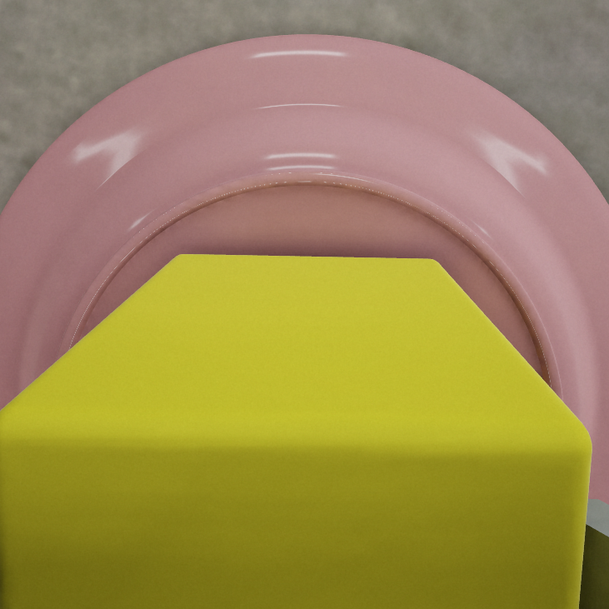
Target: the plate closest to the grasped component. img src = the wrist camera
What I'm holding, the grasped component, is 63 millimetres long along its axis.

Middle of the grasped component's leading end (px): (304, 382)
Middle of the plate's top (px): (306, 426)
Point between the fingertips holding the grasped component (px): (299, 471)
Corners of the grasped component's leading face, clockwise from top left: (175, 252), (437, 257), (426, 505), (179, 499)
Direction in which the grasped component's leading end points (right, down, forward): [0.01, -0.11, 0.99]
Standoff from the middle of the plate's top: 5 mm
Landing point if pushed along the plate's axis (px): (305, 373)
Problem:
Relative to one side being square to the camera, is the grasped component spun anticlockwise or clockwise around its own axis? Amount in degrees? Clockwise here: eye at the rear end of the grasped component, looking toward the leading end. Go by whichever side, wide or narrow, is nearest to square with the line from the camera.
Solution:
Anticlockwise, 2°
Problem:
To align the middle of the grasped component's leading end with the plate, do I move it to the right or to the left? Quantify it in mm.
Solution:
Right, 1 mm
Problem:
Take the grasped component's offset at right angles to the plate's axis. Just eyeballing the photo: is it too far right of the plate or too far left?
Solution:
It's too far left.
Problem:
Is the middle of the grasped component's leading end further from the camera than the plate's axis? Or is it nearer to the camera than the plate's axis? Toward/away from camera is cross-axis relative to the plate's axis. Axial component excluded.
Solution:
Nearer
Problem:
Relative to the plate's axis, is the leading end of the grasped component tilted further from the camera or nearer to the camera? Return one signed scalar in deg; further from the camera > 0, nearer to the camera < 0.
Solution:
-4
